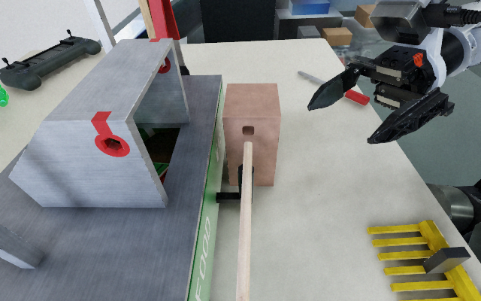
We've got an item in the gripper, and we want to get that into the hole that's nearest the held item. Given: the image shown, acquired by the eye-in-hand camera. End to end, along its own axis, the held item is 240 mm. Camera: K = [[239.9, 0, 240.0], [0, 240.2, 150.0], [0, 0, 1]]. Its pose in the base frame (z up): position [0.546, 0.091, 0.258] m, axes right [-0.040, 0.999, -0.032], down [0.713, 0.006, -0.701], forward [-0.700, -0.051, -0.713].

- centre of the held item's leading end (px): (248, 144)
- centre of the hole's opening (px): (248, 130)
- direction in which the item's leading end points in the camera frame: [0.05, -0.64, 0.77]
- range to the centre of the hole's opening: 24.7 cm
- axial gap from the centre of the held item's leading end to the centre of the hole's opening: 22.3 mm
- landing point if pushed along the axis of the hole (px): (248, 129)
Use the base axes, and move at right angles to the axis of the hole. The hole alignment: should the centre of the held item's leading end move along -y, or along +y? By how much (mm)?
-y, 0.4 mm
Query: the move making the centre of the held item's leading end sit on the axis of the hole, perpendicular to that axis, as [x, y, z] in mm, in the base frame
[0.0, -0.4, -1.7]
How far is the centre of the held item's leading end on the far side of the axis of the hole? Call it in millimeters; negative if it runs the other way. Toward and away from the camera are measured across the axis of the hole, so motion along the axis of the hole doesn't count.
-1.7
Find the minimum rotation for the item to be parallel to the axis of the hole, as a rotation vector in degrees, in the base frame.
[0, 6, 0]
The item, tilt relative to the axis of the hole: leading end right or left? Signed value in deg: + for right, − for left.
0
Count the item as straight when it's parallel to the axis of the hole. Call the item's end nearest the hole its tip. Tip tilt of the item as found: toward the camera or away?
As found, the tip is tilted 6° away from the camera.
